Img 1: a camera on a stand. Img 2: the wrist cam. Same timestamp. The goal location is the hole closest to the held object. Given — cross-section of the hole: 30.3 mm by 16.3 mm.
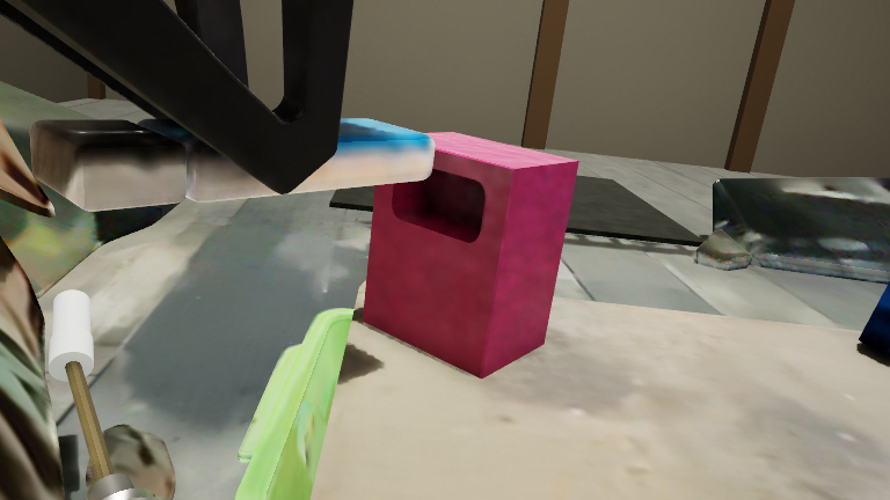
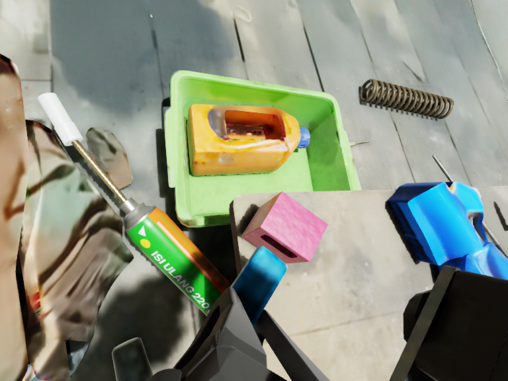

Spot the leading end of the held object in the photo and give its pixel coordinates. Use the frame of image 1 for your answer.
[401, 148]

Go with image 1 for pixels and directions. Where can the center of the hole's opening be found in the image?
[435, 200]

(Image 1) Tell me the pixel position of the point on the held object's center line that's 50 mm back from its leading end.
[211, 157]

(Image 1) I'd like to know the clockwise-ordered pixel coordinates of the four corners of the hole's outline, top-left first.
[396, 158], [487, 183], [478, 246], [390, 216]

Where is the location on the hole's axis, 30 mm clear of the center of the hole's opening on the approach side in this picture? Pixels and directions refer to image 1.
[352, 214]

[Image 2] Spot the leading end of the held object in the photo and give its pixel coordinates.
[273, 255]

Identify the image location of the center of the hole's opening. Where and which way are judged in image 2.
[278, 246]

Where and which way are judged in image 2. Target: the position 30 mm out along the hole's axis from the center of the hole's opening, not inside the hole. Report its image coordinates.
[258, 282]

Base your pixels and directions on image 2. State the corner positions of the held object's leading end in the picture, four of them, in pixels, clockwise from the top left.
[258, 245], [262, 244], [290, 265], [284, 266]

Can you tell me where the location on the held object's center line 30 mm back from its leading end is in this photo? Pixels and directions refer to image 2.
[249, 293]

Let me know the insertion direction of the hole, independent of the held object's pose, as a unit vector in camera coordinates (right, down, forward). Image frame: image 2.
[0.50, -0.77, 0.40]

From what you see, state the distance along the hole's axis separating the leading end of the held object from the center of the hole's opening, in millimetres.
11.3 mm

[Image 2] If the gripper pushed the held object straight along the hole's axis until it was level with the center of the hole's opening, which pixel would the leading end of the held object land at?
[281, 241]

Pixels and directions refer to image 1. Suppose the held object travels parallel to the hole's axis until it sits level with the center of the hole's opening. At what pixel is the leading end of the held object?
[430, 146]

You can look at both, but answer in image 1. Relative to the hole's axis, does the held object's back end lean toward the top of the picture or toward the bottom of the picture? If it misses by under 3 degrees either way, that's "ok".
ok

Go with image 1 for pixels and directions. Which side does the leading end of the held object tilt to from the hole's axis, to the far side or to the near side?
Near side

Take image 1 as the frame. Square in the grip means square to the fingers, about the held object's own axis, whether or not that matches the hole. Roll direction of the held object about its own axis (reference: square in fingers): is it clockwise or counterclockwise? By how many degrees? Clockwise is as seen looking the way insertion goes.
Counterclockwise, 8 degrees

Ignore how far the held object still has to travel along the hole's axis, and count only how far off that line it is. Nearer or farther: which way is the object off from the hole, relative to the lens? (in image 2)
Nearer

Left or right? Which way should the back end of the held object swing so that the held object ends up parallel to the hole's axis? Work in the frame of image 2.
Right
